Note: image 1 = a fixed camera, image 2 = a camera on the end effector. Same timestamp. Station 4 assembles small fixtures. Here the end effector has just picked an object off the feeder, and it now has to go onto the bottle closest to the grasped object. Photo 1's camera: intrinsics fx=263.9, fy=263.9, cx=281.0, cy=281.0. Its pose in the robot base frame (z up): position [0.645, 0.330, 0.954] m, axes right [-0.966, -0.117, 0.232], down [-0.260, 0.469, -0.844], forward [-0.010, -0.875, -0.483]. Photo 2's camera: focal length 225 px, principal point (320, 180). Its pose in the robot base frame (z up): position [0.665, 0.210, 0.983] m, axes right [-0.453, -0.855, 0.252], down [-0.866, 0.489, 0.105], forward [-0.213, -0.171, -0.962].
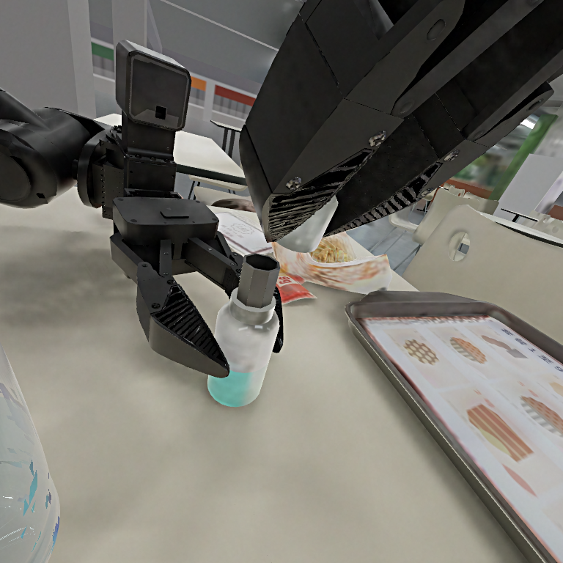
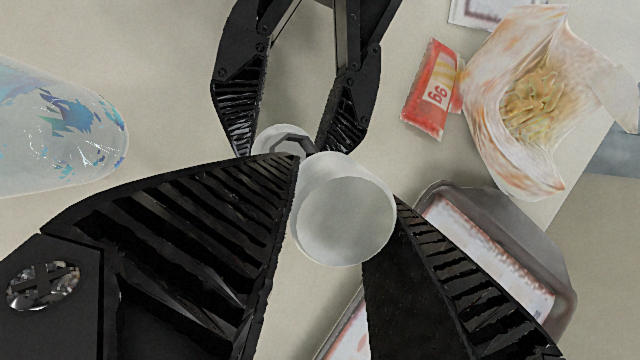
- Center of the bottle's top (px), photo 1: (261, 262)
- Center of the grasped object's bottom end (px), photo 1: (293, 236)
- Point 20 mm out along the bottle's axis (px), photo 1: (269, 227)
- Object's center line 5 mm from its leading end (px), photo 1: (297, 228)
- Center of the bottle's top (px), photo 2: (295, 158)
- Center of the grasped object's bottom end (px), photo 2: (328, 189)
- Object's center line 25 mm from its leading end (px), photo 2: (344, 221)
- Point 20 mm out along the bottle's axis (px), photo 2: (304, 159)
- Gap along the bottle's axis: 17.9 mm
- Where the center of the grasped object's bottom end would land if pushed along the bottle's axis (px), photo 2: (316, 183)
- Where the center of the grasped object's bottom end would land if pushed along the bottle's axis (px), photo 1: (285, 266)
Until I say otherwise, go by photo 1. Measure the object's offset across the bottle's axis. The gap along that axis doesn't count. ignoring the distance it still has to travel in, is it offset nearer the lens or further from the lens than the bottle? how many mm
further from the lens, 2.5 mm
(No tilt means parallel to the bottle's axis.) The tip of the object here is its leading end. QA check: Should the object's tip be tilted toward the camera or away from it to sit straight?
The tip should be tilted 11° toward the camera.
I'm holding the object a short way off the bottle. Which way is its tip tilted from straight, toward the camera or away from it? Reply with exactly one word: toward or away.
away
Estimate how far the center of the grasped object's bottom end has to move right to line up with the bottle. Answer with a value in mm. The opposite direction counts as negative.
-13.5
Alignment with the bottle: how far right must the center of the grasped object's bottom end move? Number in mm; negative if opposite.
-13.5
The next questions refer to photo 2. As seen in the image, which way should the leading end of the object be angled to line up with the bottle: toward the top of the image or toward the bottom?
bottom
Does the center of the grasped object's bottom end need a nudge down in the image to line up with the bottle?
No
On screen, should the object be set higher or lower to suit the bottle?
higher
